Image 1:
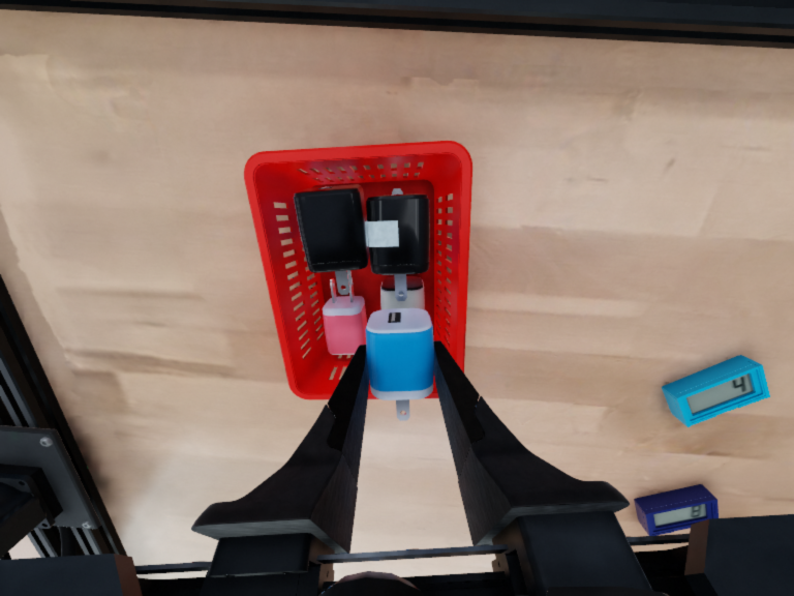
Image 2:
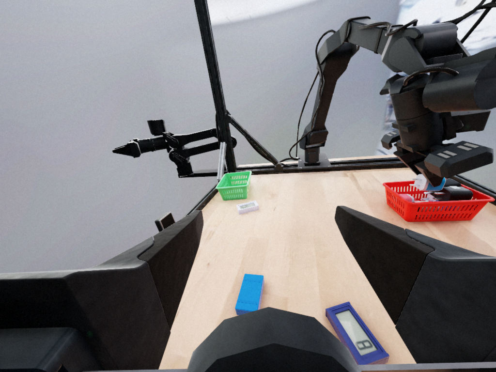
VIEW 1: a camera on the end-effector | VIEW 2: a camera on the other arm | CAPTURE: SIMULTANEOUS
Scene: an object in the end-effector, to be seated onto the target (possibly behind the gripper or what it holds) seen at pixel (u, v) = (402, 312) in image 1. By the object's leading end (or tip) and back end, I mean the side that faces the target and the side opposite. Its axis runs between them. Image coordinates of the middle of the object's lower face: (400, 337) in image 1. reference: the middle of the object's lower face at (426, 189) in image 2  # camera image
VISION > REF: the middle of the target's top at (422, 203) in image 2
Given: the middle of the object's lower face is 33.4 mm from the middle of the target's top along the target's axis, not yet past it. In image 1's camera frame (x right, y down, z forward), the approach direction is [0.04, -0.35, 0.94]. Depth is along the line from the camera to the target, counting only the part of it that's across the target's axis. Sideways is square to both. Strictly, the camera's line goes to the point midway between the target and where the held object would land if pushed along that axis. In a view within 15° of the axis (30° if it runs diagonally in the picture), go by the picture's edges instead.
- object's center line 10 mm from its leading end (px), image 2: (428, 184)
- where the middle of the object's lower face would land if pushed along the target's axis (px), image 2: (423, 202)

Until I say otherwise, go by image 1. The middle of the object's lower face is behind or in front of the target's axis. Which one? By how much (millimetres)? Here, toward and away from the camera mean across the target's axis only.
in front, 0.3 mm

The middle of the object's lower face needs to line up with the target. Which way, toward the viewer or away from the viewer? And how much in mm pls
away, 0.3 mm
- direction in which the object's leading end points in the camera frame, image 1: [0.02, -0.30, 0.95]

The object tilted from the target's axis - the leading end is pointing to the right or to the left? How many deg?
left, 0.9°
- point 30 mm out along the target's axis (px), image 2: (426, 190)
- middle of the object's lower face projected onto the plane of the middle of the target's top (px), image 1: (402, 312)
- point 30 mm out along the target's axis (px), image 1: (401, 334)
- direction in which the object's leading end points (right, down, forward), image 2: [0.10, 0.90, 0.42]

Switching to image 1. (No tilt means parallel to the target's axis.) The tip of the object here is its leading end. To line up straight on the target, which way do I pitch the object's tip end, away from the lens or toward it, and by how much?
Toward the lens, 3.0°

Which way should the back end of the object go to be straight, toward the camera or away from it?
Away from the camera, by 3.0°.
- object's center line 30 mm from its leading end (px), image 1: (400, 367)

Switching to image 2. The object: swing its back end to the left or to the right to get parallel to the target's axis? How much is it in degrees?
left, 3.0°
